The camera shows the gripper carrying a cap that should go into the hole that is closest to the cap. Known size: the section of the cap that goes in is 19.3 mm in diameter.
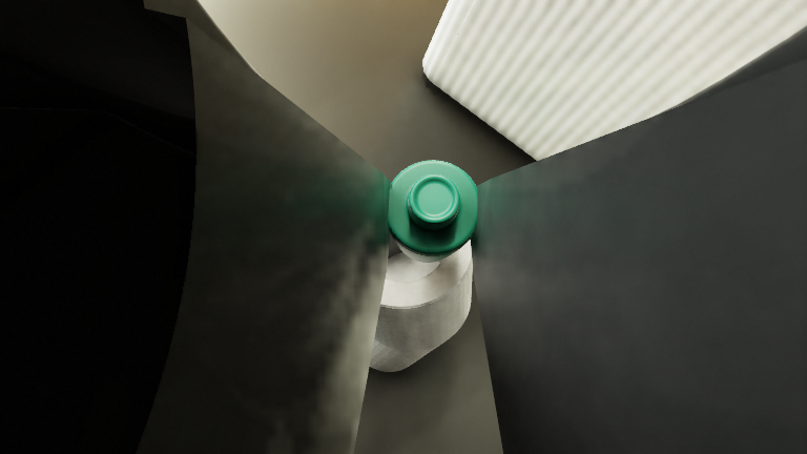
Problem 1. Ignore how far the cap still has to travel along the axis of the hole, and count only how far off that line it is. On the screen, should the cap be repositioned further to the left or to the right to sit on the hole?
It should be repositioned further to the left.
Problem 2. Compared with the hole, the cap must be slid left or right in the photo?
Left
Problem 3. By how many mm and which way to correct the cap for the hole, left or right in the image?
6.5 mm left
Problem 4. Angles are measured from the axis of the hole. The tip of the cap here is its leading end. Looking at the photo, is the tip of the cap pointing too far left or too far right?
It's pointing too far left.
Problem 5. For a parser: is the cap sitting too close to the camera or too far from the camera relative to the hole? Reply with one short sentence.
It is too close to the camera.
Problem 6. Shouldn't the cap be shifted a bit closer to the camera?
No
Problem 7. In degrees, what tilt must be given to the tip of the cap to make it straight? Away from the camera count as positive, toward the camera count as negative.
-26.2°
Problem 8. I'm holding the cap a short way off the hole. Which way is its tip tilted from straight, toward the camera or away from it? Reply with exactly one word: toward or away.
away
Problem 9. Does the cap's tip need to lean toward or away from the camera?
It needs to lean toward the camera.
